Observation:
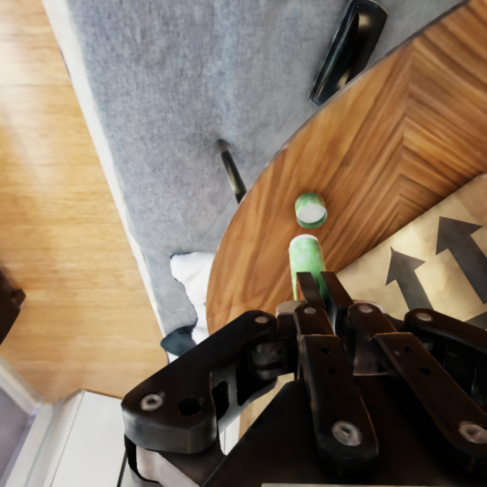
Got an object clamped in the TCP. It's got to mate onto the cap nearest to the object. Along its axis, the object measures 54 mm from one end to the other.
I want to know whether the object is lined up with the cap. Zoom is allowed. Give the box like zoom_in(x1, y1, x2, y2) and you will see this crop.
zoom_in(260, 200, 360, 300)
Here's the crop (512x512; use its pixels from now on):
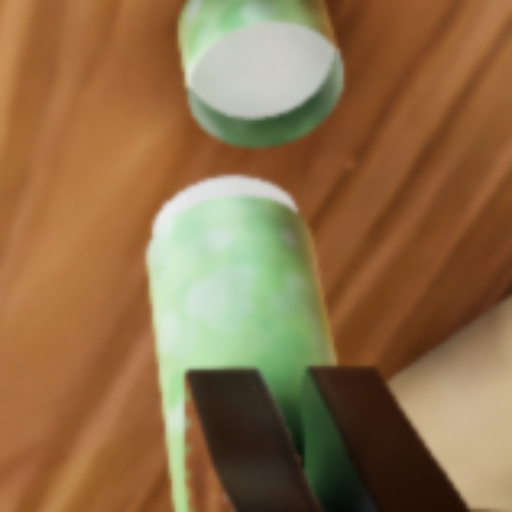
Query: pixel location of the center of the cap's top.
(260, 63)
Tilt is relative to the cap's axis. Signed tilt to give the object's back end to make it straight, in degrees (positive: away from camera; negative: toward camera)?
-8°
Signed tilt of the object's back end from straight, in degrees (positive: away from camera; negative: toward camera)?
+8°
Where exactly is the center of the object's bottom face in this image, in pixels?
(224, 219)
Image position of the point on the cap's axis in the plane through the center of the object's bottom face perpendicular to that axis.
(287, 181)
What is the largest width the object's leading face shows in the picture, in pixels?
146
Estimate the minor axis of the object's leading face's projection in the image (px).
95
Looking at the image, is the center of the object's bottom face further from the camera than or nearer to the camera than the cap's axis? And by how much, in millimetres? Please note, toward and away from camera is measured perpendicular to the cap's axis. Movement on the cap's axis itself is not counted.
3.8 mm further
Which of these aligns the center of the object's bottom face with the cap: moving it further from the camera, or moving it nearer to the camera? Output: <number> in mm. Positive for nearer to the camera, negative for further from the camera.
+3.8
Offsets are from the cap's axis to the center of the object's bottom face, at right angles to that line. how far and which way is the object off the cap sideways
7.6 mm left
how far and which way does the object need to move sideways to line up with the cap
7.6 mm right
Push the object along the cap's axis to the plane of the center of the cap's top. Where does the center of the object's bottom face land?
(203, 101)
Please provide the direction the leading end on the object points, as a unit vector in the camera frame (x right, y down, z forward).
[0.00, -0.74, 0.67]
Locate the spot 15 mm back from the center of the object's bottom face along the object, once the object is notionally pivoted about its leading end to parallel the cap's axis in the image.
(240, 312)
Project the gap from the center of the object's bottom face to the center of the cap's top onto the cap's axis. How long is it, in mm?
22.2 mm
